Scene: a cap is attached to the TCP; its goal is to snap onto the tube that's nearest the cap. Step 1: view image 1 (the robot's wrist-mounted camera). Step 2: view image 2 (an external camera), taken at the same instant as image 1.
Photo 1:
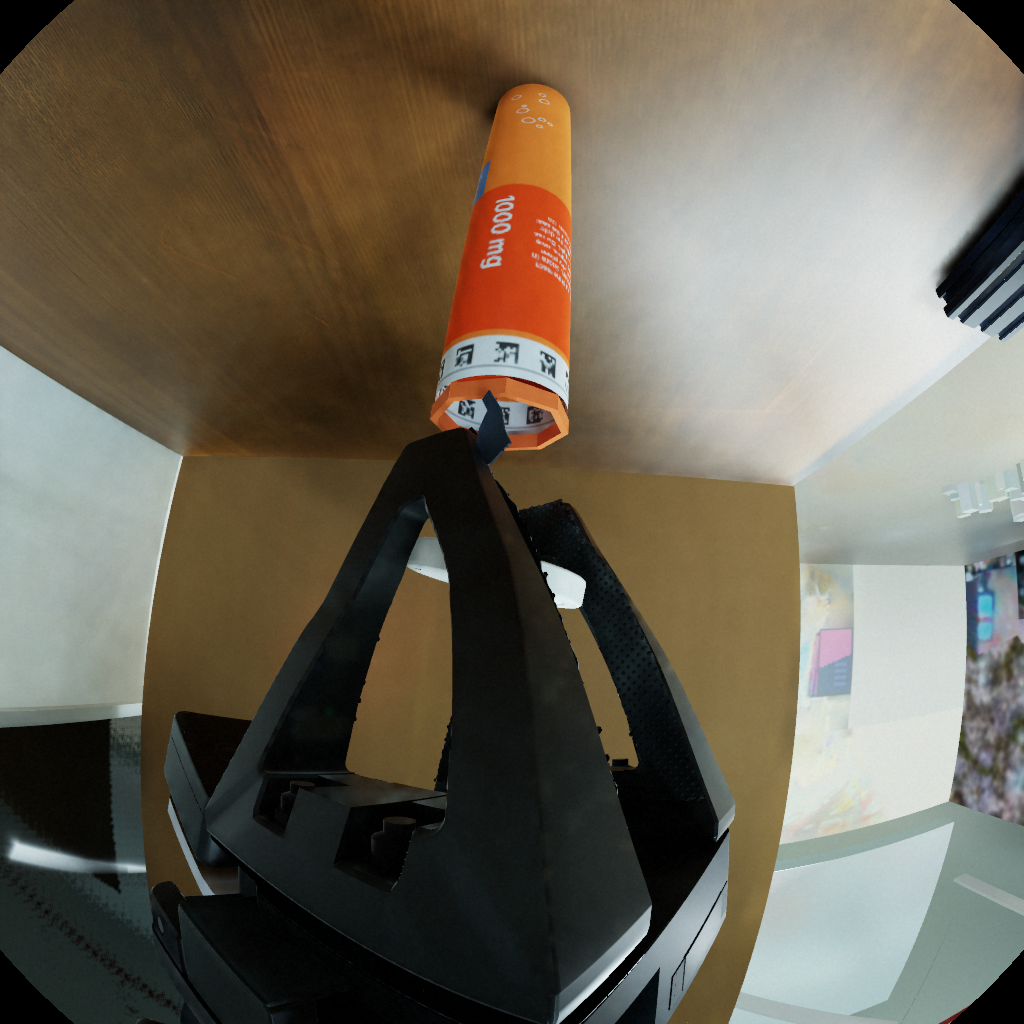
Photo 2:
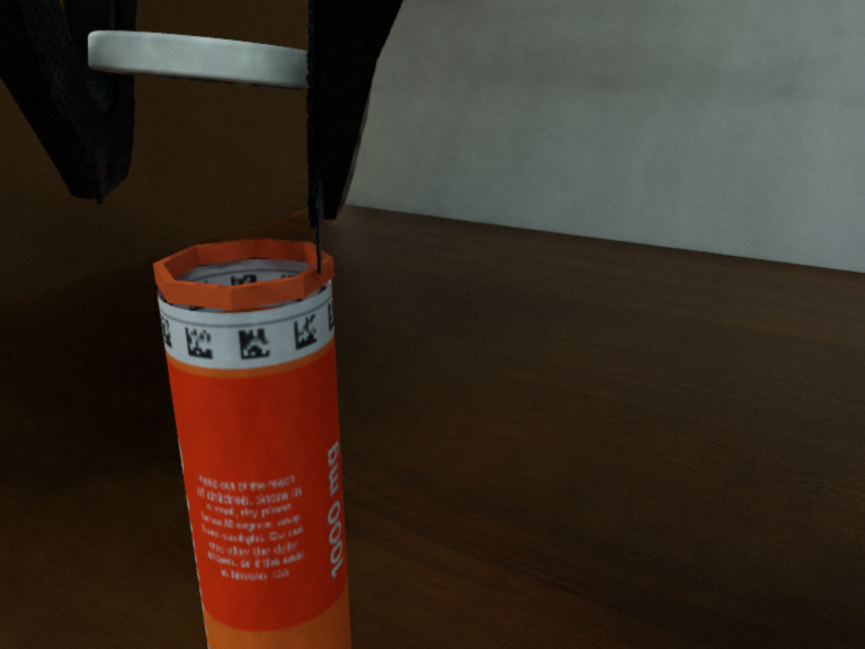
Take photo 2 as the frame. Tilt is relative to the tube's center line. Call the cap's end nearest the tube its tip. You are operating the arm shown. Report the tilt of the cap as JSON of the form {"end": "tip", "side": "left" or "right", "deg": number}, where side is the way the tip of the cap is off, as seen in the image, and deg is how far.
{"end": "tip", "side": "left", "deg": 7}
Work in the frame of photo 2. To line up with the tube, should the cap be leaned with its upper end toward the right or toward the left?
Its upper end should be leaned toward the left.
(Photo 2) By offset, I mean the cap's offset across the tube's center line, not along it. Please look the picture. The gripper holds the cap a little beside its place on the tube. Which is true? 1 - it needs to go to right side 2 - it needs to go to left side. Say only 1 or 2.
1
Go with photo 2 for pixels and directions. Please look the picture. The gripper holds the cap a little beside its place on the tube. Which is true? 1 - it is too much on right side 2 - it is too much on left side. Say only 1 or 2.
2
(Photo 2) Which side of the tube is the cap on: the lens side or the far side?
the lens side
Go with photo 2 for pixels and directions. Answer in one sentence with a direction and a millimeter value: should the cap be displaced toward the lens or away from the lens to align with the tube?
It should be displaced 1.2 mm away from the lens.
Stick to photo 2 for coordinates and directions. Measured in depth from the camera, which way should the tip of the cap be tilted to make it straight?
Away from the camera
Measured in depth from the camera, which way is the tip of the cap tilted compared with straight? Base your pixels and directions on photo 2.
Toward the camera
